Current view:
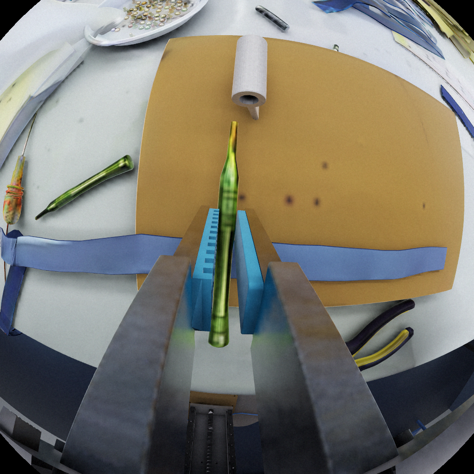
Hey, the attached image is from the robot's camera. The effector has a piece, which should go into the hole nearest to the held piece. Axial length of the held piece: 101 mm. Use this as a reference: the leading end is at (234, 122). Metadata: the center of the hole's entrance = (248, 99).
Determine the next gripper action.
Shift the piece 5.5 mm right. Then push it straight in.
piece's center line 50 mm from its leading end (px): (225, 237)
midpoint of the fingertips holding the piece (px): (225, 226)
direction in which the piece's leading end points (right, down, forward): [0.08, -0.99, -0.11]
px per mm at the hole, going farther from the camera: 1.0
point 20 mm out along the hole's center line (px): (246, 138)
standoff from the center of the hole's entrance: 12.8 mm
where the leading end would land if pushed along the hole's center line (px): (236, 98)
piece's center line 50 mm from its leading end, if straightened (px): (226, 237)
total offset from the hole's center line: 5.6 mm
